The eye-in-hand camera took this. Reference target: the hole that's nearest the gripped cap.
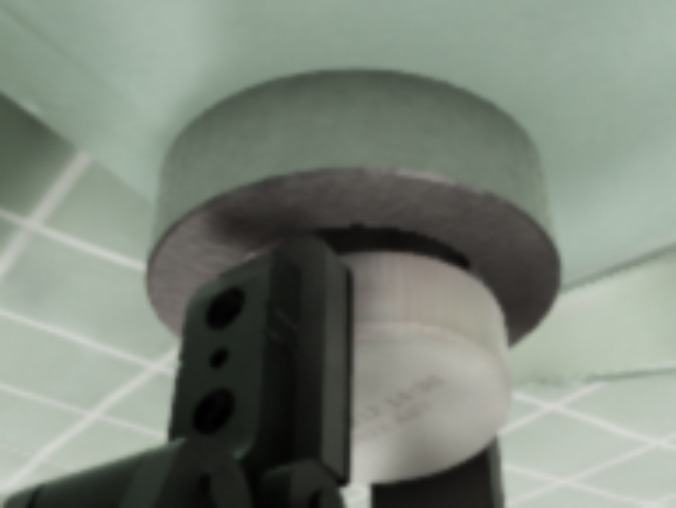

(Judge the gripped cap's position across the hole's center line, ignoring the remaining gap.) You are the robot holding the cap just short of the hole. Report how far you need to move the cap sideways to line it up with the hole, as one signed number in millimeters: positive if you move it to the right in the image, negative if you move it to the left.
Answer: -3.5 mm
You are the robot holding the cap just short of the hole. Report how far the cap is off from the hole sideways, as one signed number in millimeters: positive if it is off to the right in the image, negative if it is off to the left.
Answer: +3.5 mm
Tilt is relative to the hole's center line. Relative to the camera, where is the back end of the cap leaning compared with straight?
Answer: Toward the camera
